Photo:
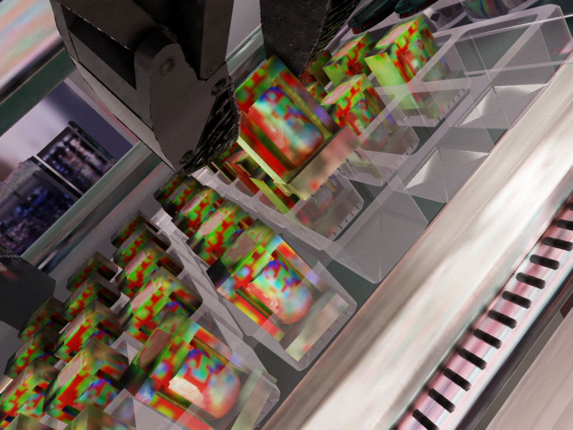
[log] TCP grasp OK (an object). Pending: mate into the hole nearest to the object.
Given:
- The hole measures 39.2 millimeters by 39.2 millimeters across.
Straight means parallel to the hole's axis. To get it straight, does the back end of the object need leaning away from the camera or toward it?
Toward the camera
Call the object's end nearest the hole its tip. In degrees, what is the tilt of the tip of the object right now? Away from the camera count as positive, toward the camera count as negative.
-13.6°
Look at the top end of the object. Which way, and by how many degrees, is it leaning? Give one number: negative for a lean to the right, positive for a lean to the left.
+3.8°
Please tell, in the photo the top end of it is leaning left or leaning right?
left
